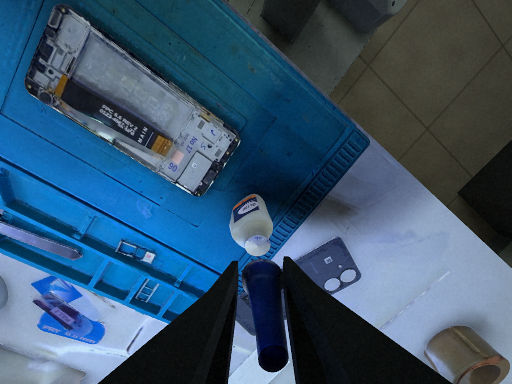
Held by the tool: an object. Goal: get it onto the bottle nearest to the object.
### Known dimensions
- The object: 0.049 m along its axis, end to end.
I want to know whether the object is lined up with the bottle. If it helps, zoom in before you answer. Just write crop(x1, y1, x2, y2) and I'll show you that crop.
crop(130, 144, 370, 384)
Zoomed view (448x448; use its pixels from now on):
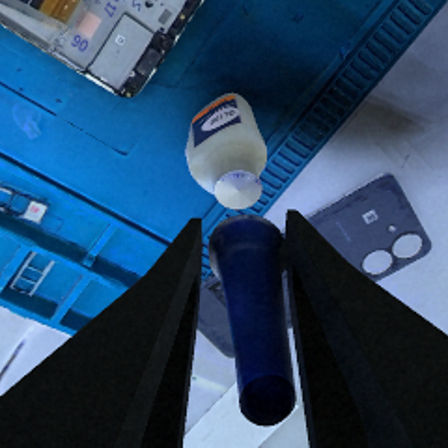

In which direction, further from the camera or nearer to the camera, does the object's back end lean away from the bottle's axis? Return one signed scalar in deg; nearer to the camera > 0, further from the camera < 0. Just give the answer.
10

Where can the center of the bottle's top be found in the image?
(238, 190)

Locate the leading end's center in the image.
(246, 246)

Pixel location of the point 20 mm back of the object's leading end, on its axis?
(253, 292)

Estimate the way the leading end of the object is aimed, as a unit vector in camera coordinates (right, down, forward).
[-0.05, -0.14, 0.99]

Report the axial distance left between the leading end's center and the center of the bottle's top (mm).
29

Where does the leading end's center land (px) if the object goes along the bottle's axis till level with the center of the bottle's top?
(237, 191)

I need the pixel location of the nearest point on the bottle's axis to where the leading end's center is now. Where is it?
(247, 245)
